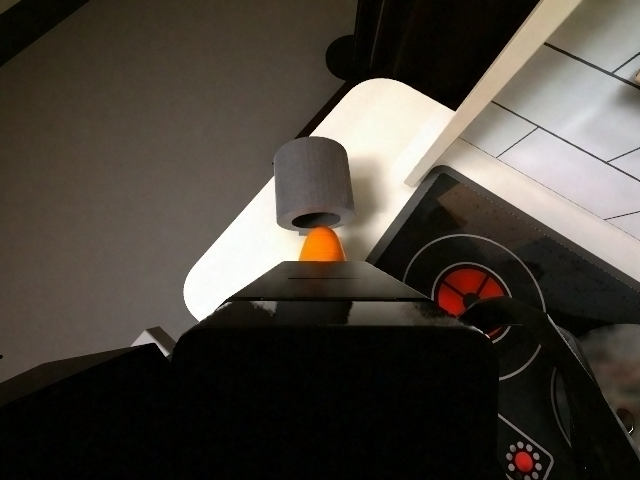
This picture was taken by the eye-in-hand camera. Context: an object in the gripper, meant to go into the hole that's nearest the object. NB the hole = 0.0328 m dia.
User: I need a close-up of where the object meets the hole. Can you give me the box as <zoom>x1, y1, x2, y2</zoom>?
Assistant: <zoom>270, 170, 380, 280</zoom>
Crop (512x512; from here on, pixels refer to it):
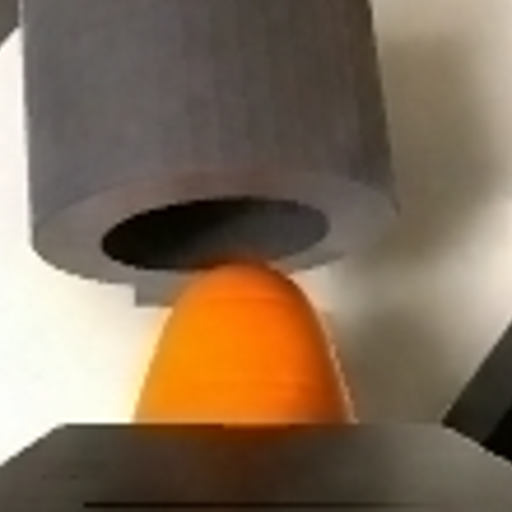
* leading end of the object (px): (245, 266)
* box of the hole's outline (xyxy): [101, 197, 330, 272]

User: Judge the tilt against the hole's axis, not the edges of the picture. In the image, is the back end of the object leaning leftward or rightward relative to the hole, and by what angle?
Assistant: Leftward, 6°

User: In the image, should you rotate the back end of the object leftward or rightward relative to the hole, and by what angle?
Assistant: Rightward, 6°

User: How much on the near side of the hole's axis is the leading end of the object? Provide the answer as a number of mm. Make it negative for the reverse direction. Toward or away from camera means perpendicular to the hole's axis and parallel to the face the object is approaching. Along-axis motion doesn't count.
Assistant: 1.7

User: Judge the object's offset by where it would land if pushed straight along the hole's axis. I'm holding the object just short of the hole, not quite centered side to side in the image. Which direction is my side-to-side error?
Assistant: Rightward.
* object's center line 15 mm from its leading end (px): (243, 372)
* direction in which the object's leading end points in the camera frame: [0.01, -0.98, 0.22]
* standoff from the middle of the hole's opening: 4.9 mm
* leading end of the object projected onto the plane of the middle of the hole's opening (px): (241, 232)
